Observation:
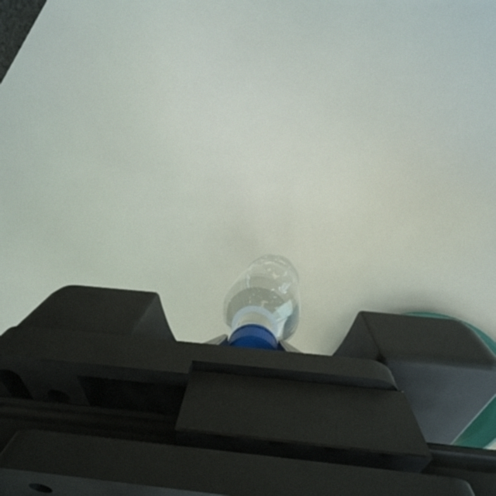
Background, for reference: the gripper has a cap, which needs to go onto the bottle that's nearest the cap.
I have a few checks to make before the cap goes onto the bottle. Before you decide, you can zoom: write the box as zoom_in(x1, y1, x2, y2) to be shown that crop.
zoom_in(200, 290, 300, 390)
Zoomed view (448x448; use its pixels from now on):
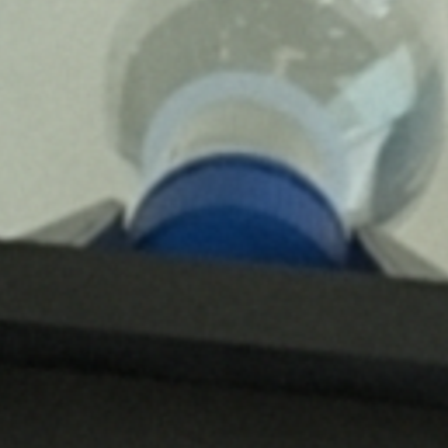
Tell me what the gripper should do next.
Swing the cap's back end 5° left and 2° farther from the camera, pivoting on its leading end. Shift the cap 3 mm left. Then guide it straight on.
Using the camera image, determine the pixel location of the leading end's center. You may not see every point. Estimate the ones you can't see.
[237, 258]
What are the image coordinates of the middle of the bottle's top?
[230, 213]
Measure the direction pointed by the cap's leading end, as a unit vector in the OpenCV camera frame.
[0.09, -0.17, 0.98]
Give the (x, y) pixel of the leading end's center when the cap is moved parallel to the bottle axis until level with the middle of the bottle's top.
[250, 219]
